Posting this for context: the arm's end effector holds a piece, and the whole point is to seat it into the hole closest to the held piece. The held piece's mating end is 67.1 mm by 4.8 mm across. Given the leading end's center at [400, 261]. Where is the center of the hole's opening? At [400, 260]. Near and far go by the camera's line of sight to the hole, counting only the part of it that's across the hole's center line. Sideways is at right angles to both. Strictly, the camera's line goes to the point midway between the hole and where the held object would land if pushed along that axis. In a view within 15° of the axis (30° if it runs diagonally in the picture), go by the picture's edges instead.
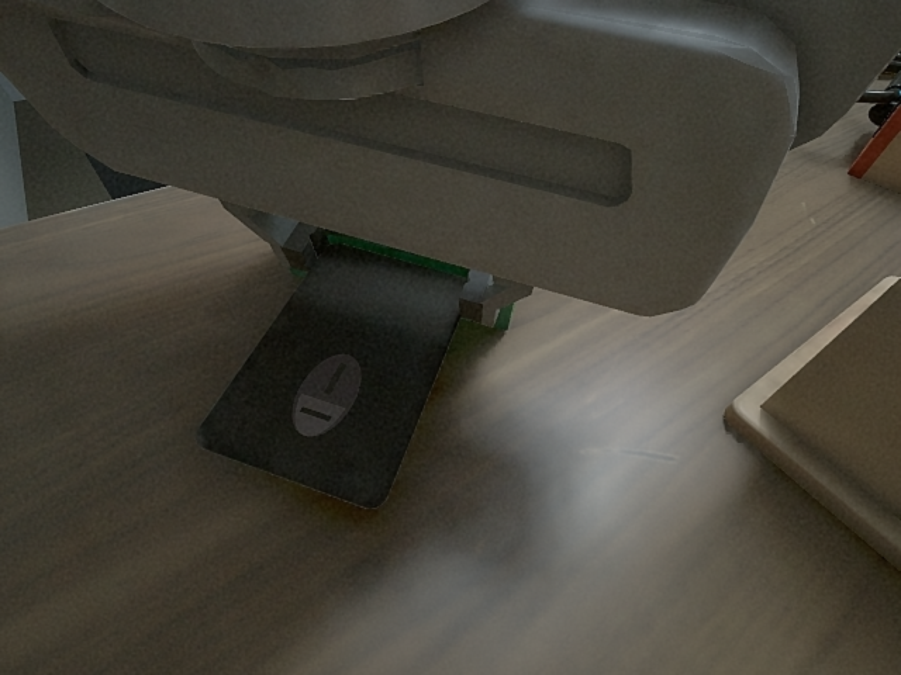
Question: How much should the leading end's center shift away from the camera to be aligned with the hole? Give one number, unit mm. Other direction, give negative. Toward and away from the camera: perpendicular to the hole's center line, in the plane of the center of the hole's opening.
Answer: 4.7

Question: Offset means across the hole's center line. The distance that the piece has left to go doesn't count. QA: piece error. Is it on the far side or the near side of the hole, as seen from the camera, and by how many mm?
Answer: Near side, 4.7 mm

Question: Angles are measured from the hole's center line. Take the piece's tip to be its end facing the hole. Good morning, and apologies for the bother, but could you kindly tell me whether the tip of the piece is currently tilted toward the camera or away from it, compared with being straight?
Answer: Toward

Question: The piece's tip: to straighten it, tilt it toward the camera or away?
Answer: Away, by 4°.

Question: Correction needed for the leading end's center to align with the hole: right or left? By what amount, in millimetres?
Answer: 0.3 mm left

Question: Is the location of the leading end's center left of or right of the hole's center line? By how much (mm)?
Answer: 0.3 mm right
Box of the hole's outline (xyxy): [327, 235, 478, 285]
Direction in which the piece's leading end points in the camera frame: [0.31, -0.77, 0.56]
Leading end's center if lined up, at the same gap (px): [396, 267]
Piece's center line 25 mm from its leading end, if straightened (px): [378, 300]
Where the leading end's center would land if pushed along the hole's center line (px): [405, 253]
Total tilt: 4 degrees
